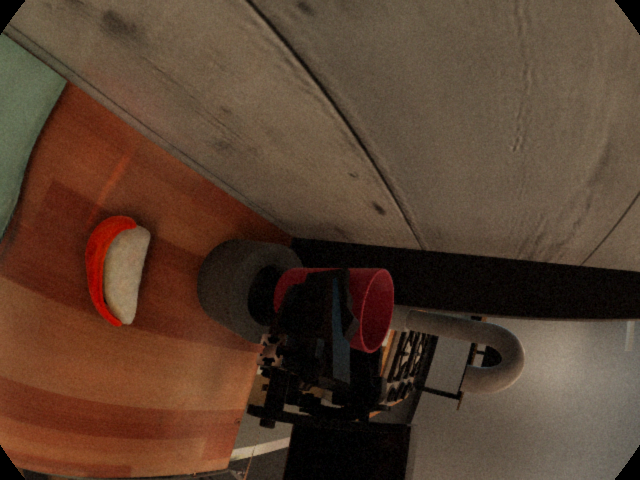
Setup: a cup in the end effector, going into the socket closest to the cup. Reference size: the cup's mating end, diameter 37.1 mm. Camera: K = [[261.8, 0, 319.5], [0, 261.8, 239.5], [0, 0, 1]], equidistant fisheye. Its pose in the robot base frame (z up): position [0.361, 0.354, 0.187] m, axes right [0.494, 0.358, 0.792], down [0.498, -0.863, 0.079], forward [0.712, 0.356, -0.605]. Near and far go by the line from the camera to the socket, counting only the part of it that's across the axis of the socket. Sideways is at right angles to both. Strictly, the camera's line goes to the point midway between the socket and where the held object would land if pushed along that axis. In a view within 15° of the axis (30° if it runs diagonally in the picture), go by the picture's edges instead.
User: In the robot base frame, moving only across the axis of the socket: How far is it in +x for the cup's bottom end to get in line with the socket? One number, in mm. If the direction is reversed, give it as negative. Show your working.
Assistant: Move down in the image ≈ 3.5 mm, along [0.15, -0.99, 0.00]
Move away from the camera ≈ 2.6 mm, along [0.99, 0.15, 0.00]
x: 3.5 × 0.15 + 2.6 × 0.99 = 3.1 mm
Answer: +3.1
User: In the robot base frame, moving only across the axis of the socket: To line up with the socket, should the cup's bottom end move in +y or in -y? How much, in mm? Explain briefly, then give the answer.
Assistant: Move down in the image ≈ 3.5 mm, along [0.15, -0.99, 0.00]
Move away from the camera ≈ 2.6 mm, along [0.99, 0.15, 0.00]
y: 3.5 × -0.99 + 2.6 × 0.15 = -3.1 mm
Answer: -y, 3.1 mm
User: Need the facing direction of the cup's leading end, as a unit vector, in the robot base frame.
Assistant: [0.00, -0.07, -1.00]
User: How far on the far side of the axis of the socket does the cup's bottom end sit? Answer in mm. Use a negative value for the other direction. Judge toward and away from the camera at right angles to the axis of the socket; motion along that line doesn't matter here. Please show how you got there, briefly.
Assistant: Leading end at [292, 296], socket at [273, 295]
Gap along the axis ≈ 18.4 mm
Pushed straight in, it lands at [271, 289]
Its miss has a component of 2.9 px towards the camera
Scale that way ≈ 1.11 px/mm
Offset = 2.9 / 1.11 = 2.6 mm
Answer: -2.6
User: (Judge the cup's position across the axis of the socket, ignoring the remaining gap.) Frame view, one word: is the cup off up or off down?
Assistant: up
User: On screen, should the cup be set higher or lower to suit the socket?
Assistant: lower
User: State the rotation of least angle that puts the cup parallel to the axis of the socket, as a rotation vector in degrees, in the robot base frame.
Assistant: [4, 0, 0]
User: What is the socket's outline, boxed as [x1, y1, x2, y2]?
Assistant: [247, 264, 294, 326]
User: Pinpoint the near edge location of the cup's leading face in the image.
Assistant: [273, 289]
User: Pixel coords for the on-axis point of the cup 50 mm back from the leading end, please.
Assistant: [371, 309]
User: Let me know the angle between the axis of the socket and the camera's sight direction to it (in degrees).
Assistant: 45°
